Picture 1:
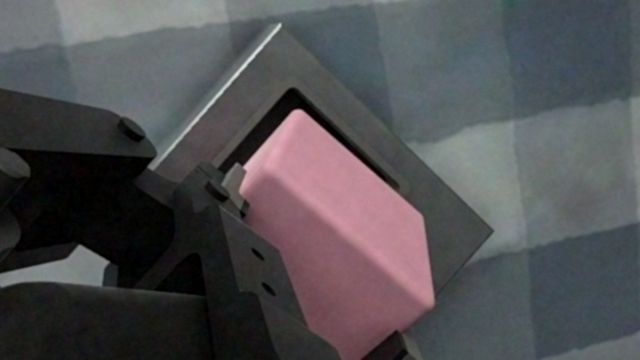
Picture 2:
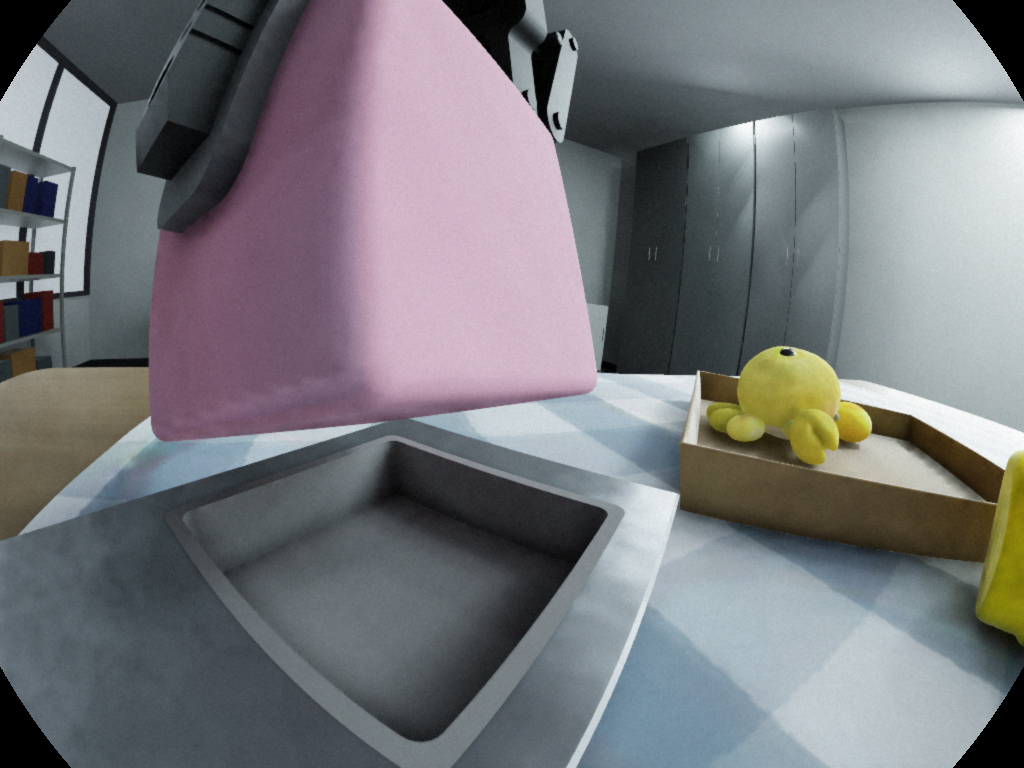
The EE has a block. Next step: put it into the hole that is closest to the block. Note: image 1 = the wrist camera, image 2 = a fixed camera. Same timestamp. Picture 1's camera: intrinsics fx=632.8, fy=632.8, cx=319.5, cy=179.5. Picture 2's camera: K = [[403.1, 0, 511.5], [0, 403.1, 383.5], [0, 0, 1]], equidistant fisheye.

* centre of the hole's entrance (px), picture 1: [296, 197]
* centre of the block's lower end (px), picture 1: [307, 219]
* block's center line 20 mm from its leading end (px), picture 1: [298, 249]
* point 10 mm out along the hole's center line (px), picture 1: [303, 205]
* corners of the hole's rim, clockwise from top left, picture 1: [292, 83], [403, 187], [301, 302], [182, 207]
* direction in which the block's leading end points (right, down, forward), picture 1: [0.10, -0.35, 0.93]
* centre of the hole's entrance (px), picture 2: [396, 525]
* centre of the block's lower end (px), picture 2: [375, 420]
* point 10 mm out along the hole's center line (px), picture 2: [395, 465]
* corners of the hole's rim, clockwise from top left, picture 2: [178, 514], [392, 439], [611, 510], [425, 752]
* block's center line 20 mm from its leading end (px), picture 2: [364, 277]
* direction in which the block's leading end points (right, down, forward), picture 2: [0.13, 0.99, -0.07]
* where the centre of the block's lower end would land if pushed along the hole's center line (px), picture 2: [378, 525]
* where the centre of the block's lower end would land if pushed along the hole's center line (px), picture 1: [296, 205]

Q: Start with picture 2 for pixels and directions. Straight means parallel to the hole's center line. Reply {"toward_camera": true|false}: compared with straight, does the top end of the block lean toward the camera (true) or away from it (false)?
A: {"toward_camera": false}

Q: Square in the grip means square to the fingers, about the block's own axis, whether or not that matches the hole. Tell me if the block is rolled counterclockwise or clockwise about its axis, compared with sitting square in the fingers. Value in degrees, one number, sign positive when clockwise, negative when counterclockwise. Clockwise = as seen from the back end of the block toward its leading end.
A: -1.1

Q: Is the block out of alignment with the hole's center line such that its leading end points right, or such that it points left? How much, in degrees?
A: 7.3° right

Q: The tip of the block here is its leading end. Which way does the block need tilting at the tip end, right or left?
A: Left

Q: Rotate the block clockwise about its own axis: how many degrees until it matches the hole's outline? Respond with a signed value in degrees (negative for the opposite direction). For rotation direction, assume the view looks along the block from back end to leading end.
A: 2.6

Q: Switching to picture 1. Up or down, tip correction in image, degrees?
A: Down 8.1°

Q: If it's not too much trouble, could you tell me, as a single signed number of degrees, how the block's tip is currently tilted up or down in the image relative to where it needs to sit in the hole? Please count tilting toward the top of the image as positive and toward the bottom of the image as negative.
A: +8.1°
